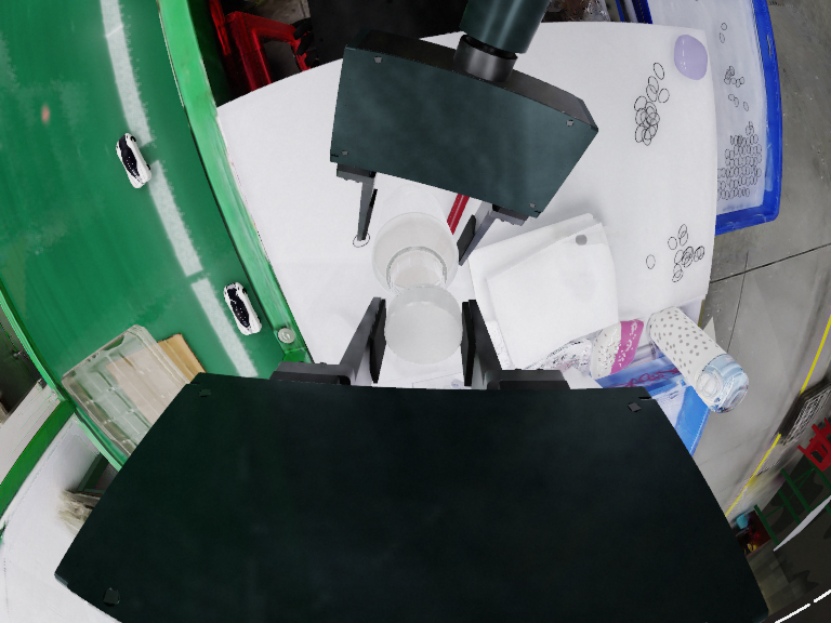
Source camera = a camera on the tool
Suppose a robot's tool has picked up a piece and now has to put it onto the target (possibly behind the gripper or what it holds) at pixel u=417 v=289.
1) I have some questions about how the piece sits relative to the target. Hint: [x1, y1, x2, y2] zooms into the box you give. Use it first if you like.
[340, 240, 490, 390]
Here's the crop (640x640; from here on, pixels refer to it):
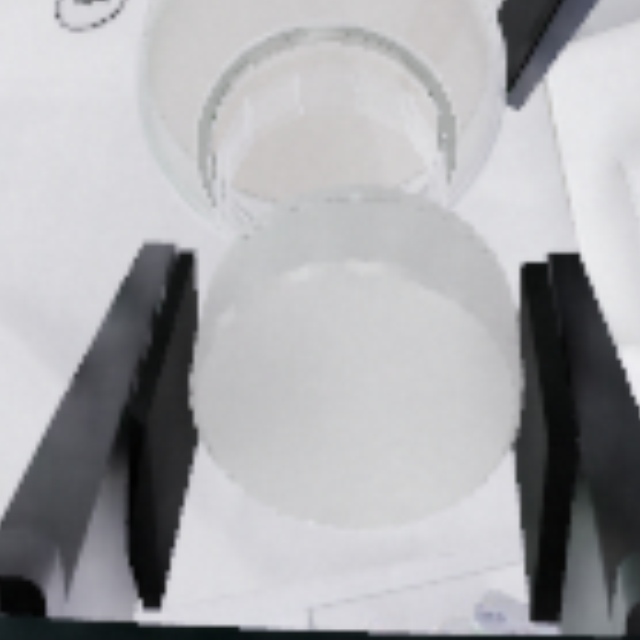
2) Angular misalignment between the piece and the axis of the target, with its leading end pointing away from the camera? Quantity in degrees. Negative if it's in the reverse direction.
-3
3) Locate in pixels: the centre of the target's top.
[332, 210]
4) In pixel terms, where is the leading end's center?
[360, 319]
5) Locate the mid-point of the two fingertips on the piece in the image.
[359, 339]
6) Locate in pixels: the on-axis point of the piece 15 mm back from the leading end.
[356, 390]
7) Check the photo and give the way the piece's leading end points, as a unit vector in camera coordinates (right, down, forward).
[0.05, -0.54, 0.84]
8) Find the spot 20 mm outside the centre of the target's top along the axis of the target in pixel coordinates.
[339, 278]
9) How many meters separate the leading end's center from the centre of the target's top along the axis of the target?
0.0309 m
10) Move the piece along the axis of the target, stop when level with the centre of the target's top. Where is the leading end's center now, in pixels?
[347, 210]
